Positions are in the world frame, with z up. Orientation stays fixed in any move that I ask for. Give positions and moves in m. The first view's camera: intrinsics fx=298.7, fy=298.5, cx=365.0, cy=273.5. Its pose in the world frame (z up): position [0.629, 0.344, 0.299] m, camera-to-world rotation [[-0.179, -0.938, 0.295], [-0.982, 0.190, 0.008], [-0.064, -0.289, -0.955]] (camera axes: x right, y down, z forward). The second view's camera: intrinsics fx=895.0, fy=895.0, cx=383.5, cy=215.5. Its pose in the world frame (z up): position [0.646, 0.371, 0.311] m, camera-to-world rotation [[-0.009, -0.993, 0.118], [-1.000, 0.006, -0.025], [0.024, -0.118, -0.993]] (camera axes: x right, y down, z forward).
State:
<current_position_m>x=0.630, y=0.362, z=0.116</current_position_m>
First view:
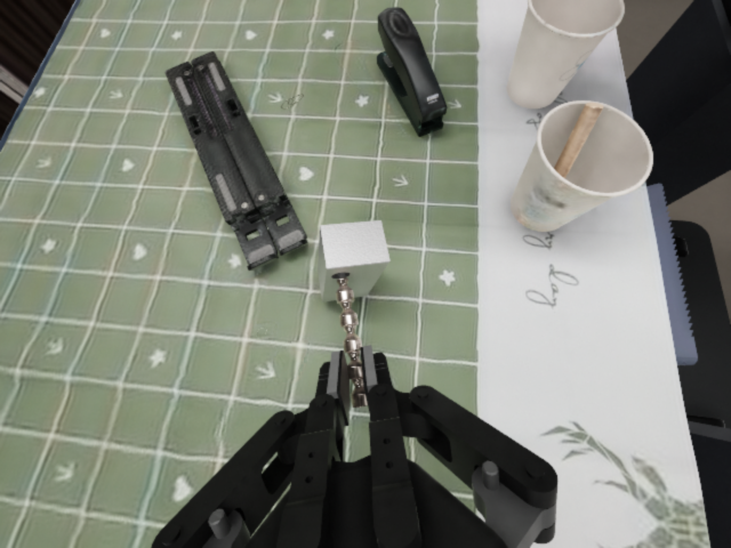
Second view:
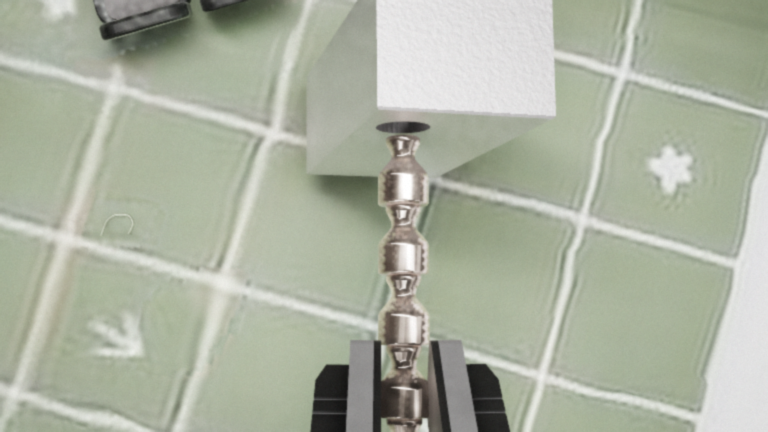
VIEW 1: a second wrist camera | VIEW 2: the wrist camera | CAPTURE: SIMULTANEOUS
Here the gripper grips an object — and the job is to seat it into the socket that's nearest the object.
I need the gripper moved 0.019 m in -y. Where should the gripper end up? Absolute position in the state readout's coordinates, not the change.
x=0.630, y=0.343, z=0.116
